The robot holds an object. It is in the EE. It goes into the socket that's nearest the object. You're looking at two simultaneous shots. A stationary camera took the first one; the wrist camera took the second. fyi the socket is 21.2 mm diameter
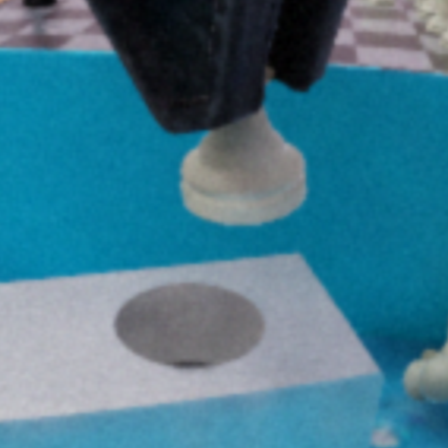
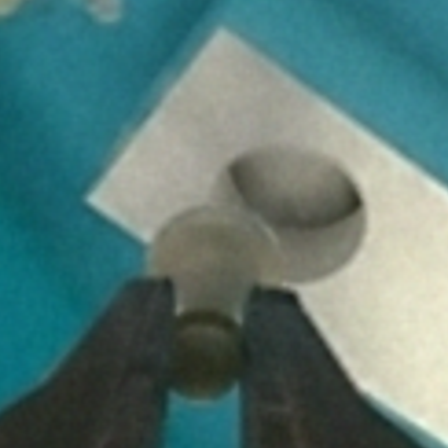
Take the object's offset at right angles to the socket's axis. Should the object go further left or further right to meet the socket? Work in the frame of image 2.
right
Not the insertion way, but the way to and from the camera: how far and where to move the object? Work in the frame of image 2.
2 mm farther from the camera
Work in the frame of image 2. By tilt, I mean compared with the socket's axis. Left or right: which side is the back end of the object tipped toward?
Right
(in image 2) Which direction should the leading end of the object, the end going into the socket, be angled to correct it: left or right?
right
